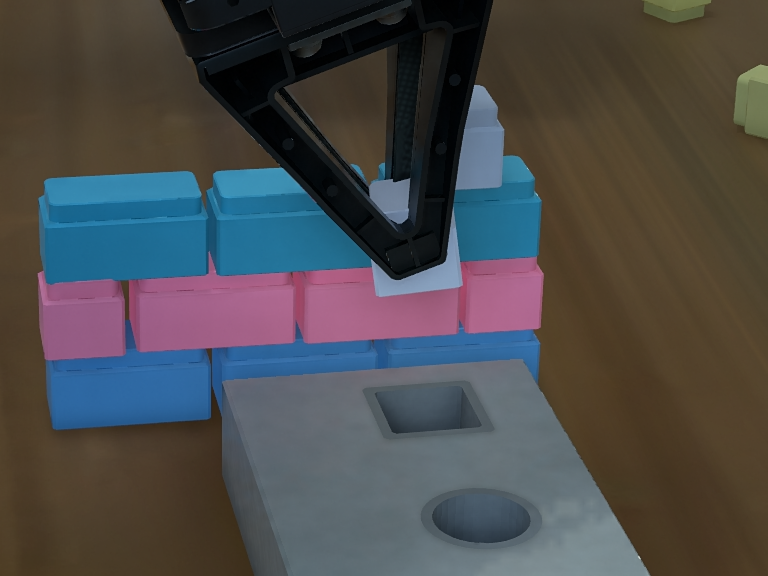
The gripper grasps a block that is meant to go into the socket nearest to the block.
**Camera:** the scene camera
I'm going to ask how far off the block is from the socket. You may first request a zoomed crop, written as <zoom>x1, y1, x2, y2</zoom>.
<zoom>230, 140, 560, 470</zoom>
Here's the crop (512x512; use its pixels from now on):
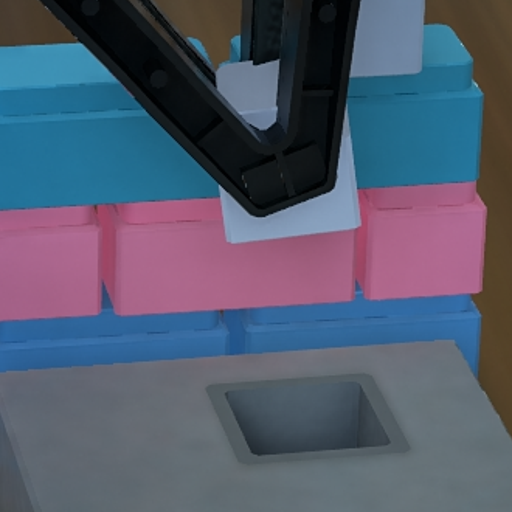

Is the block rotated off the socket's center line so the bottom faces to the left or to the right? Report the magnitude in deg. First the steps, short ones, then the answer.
Bottom at [291, 206]
20 mm back along its center line: [275, 86]
If it were straight, that would be at [295, 82]
The difference has a component of 19.5 px to the left
At about 6.79 px/mm, that's 19.5 / 6.79 = 2.9 mm
Its rear end leans asin(2.9 / 20) = 8° that way, so its bottom points to the right
Answer: Right, 8°

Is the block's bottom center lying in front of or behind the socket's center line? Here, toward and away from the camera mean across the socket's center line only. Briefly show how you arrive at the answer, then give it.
Bottom at [291, 206], socket at [306, 417]
Gap along the axis ≈ 32.2 mm
Pushed straight in, it lands at [284, 398]
Its miss has a component of 19.0 px away from the viewer
Scale that way ≈ 3.02 px/mm
Offset = 19.0 / 3.02 = 6.3 mm
Answer: Behind

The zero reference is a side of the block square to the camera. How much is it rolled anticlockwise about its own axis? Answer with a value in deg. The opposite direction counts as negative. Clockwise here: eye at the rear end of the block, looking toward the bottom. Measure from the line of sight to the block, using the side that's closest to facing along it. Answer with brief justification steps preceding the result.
Across its bottom, its midline runs from [224, 214] to [357, 198]
Square to the camera, that would run from [224, 214] to [357, 197]
So it's rolled about 1° clockwise
Answer: -1

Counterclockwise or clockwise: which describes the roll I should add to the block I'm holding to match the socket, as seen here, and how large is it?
Counterclockwise, 10°.

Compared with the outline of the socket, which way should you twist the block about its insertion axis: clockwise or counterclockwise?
Twist it counterclockwise.

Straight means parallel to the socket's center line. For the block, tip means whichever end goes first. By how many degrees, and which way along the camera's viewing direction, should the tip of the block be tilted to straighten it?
3° toward the camera
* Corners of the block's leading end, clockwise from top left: [222, 183], [353, 168], [361, 229], [226, 245]
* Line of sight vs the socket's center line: 63°
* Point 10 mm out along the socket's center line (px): [308, 358]
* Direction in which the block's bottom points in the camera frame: [0.12, 0.88, 0.46]
